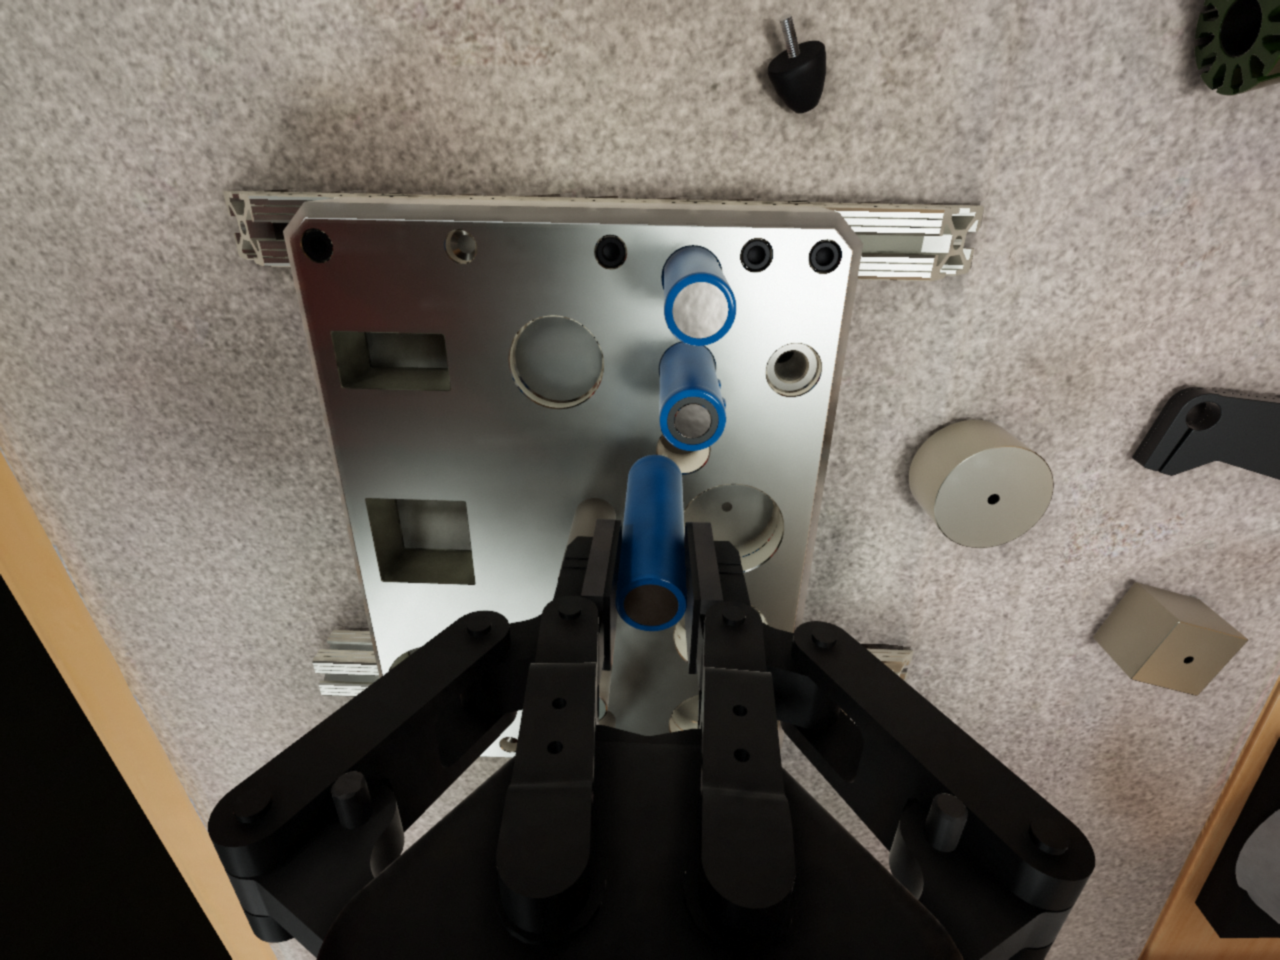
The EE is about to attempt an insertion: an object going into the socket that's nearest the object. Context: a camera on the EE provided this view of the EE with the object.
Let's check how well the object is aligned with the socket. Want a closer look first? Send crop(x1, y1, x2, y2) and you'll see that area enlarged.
crop(550, 390, 770, 610)
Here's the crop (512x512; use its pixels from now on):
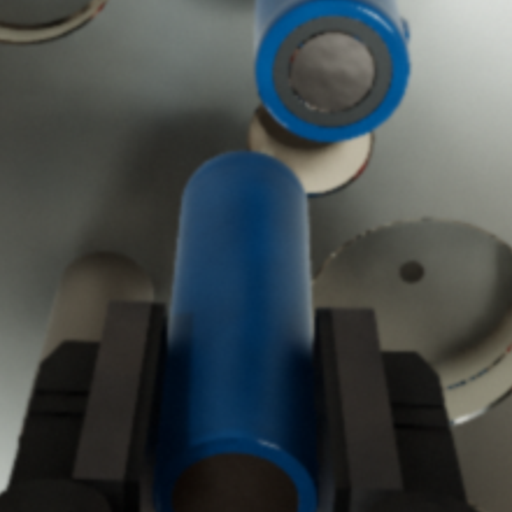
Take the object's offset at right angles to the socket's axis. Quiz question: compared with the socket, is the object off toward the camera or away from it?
Away from it
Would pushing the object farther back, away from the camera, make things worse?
Yes
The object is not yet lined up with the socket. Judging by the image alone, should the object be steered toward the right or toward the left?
Toward the right
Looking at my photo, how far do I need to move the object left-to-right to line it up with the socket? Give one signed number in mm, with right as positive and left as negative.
+10.1 mm
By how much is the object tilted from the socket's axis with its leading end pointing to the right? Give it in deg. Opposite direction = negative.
0.8
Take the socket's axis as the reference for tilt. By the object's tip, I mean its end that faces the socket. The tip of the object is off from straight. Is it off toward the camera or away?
toward
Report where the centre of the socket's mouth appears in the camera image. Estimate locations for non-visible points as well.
(310, 139)
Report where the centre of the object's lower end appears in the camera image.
(244, 203)
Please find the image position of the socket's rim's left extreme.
(249, 142)
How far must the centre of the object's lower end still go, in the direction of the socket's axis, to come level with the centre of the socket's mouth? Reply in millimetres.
16.1 mm
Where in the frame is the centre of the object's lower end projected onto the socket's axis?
(314, 185)
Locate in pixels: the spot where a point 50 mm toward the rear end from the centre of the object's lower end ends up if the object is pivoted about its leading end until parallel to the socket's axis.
(241, 395)
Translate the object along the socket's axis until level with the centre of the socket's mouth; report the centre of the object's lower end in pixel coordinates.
(245, 157)
